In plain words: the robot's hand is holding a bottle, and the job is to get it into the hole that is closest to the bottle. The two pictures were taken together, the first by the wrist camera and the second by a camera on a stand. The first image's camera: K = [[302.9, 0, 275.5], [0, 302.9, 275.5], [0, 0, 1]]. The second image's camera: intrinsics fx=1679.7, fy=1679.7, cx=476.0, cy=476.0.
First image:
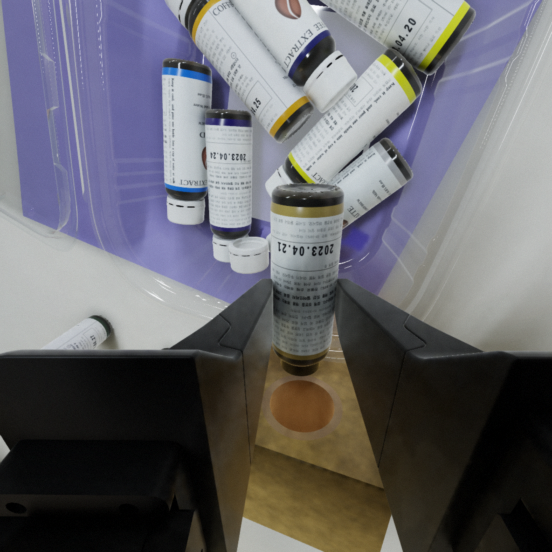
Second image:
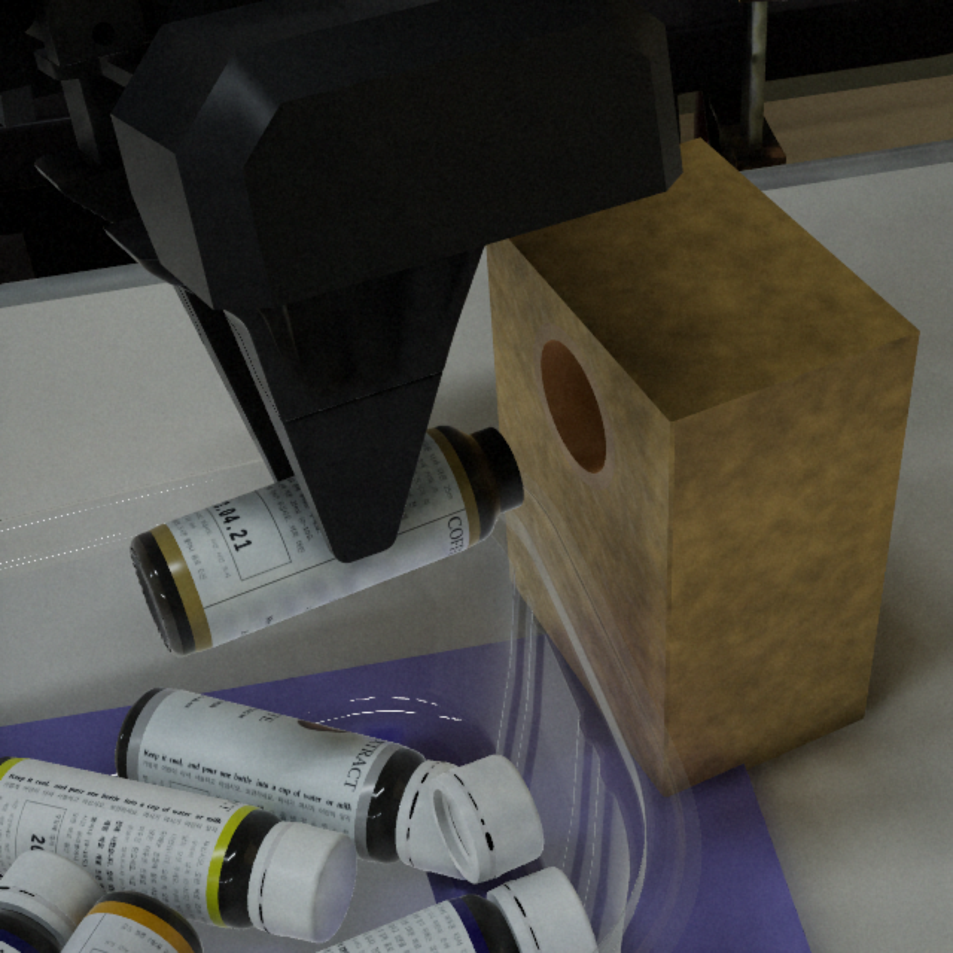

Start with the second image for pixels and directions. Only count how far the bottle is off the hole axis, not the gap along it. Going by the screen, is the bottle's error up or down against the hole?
The error is down on the screen.

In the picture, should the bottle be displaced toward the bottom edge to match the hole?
No

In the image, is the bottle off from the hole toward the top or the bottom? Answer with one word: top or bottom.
bottom

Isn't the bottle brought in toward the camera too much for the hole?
No

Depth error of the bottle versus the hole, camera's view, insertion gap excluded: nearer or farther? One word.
farther

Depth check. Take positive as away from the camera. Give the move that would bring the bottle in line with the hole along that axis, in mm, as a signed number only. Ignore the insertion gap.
-1.7
